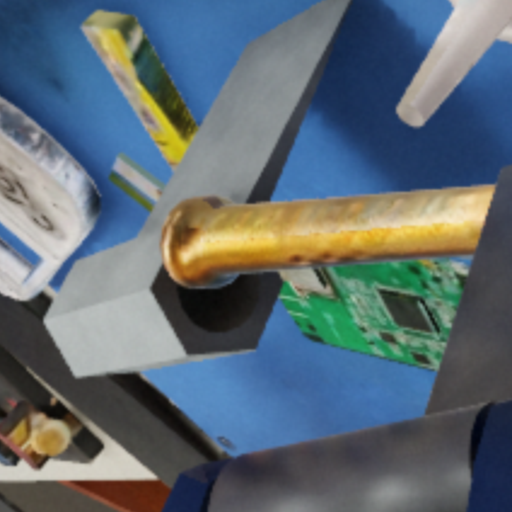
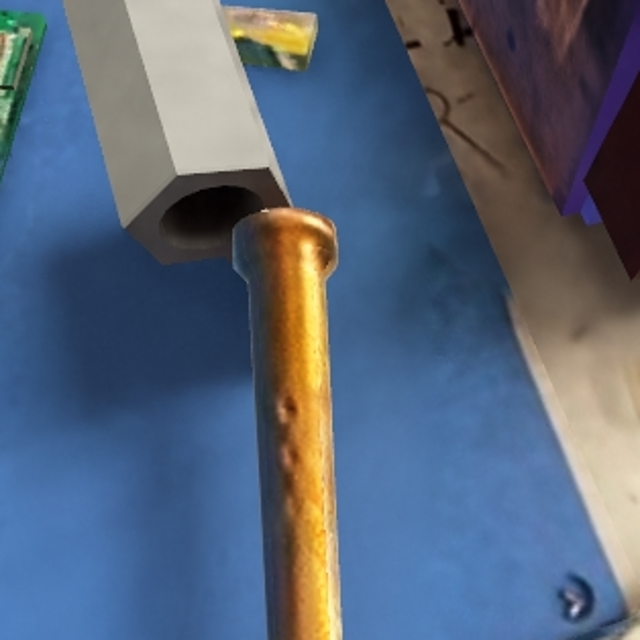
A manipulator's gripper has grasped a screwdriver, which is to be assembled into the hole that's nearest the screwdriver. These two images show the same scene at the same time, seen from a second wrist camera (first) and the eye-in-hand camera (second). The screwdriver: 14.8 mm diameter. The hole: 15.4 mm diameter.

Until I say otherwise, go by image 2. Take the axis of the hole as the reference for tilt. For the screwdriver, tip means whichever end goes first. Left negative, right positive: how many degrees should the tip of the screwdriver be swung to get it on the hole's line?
-15°
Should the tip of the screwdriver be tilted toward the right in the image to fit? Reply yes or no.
no
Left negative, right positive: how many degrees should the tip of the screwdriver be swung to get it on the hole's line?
-15°
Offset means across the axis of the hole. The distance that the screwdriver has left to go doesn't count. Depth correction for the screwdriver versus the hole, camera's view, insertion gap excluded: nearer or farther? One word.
nearer
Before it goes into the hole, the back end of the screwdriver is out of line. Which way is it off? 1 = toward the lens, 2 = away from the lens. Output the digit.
2
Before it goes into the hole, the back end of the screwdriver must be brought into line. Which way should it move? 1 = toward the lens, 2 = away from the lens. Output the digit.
1
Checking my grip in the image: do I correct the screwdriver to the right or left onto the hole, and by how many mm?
Left, 10 mm
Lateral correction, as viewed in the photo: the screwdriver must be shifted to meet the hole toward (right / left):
Left
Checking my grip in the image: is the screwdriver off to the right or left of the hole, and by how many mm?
Right, 10 mm
